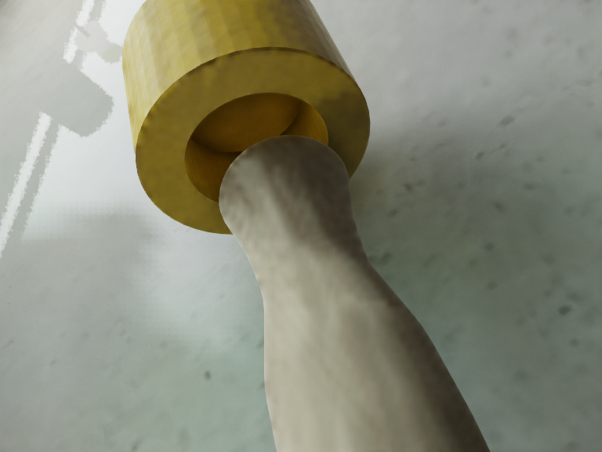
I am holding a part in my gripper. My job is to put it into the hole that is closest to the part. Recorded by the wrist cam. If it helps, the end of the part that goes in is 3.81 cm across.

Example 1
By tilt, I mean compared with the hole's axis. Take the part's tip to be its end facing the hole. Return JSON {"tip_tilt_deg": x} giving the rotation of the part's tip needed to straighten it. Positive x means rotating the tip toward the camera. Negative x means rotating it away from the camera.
{"tip_tilt_deg": 5}
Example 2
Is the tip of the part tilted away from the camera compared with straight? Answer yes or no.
yes
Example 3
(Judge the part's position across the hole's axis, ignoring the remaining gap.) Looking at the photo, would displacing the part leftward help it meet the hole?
Yes
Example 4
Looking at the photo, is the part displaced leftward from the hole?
No
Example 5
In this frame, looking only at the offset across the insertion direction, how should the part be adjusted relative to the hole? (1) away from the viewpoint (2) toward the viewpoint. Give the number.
2
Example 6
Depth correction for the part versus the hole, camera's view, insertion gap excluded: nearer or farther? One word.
nearer
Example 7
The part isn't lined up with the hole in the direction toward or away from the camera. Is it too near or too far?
Too far
